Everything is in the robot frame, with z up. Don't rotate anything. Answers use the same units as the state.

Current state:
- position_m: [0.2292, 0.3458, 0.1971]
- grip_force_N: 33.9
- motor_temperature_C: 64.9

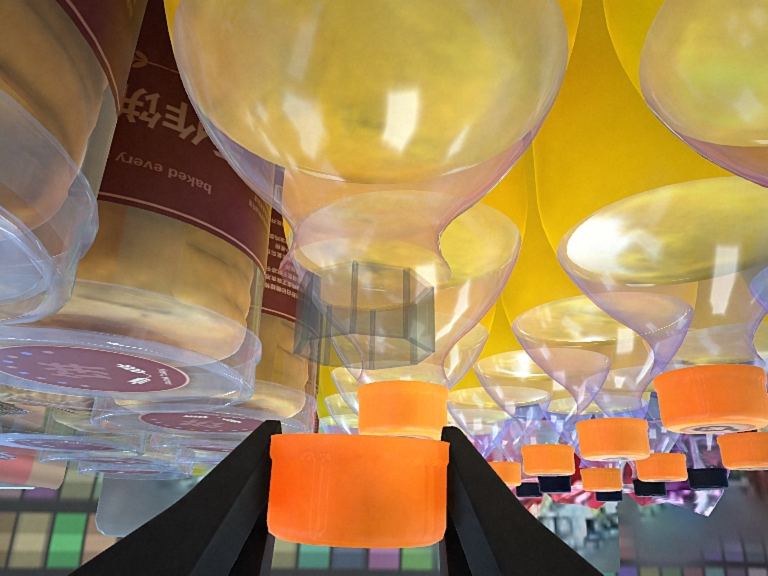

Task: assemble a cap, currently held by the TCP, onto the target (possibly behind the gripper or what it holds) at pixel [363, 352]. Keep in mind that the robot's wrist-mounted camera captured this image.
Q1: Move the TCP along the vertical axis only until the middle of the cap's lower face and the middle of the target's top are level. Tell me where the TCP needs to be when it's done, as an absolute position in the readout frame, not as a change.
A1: [0.2292, 0.3458, 0.1816]
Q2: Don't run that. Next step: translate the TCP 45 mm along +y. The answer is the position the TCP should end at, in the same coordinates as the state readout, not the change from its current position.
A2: [0.2292, 0.3908, 0.1971]
